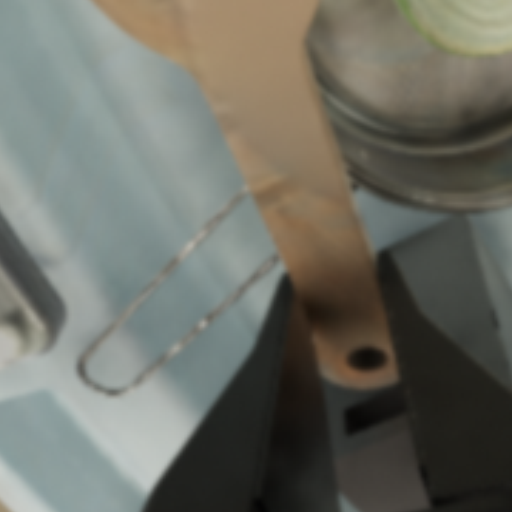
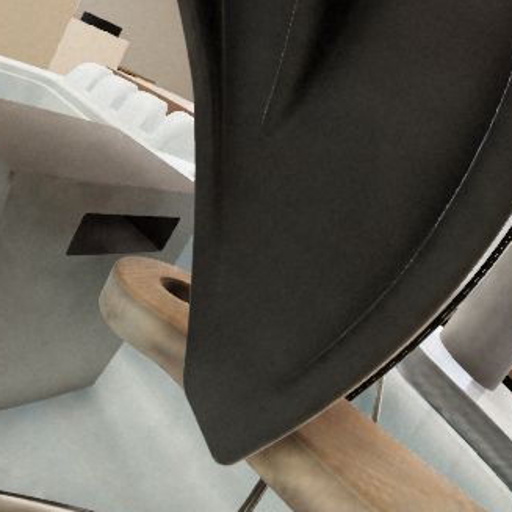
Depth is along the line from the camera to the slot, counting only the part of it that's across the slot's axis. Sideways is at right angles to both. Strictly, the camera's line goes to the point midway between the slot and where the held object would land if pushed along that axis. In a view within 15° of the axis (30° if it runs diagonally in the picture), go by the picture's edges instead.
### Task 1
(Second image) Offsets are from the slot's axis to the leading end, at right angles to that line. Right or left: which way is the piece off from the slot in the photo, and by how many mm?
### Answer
Left, 3.9 mm
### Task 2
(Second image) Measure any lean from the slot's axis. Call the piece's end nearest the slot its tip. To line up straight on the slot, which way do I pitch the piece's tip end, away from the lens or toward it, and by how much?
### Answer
Toward the lens, 17°
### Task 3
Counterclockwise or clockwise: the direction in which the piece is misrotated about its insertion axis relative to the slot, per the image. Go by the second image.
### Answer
clockwise
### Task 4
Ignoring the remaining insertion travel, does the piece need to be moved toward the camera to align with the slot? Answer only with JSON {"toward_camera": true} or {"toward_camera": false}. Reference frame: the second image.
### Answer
{"toward_camera": true}
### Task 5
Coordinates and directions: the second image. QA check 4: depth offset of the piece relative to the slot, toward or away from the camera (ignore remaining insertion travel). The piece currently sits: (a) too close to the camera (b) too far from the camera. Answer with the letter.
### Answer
b
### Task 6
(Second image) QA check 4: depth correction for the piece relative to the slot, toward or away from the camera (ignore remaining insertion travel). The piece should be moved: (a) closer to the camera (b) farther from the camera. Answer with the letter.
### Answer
a
